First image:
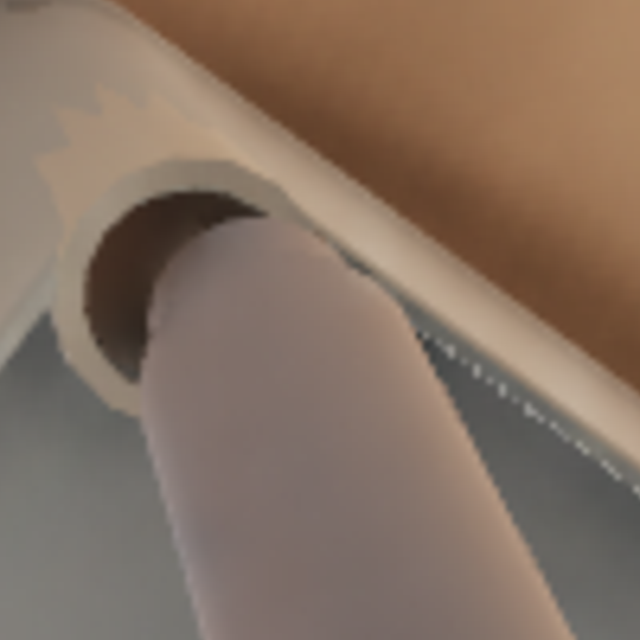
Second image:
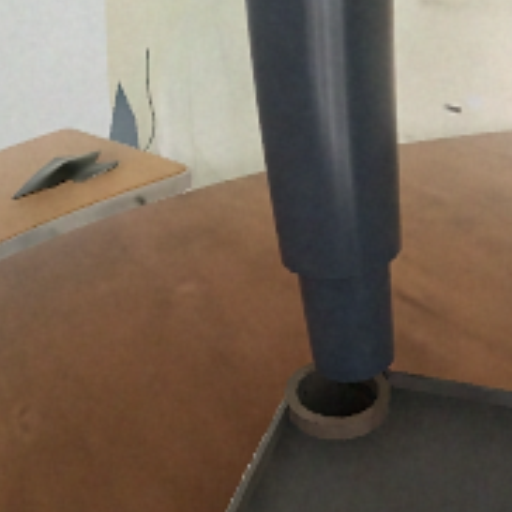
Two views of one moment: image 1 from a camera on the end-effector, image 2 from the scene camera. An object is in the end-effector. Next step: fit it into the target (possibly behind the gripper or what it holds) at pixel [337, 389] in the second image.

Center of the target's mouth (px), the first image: [191, 293]
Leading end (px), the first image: [256, 322]
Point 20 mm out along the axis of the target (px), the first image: [262, 367]
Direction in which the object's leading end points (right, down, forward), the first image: [0.04, -0.11, 0.99]
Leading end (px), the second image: [353, 354]
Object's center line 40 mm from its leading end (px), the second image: [325, 80]
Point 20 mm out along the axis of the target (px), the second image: [337, 275]
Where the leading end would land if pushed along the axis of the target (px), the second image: [353, 386]
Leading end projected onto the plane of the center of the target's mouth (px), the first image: [233, 299]
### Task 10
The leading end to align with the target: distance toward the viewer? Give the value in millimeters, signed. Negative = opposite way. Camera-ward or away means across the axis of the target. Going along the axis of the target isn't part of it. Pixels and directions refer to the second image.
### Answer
1
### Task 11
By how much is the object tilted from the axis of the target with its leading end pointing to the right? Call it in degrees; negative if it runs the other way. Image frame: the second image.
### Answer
6.8
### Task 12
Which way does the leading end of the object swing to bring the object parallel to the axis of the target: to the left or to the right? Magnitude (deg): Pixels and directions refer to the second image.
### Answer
Left, 6.8 degrees
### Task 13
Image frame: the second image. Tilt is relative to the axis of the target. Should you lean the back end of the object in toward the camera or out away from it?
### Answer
away
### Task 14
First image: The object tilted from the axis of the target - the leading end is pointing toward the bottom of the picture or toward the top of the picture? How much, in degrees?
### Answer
Down, 0.3 degrees
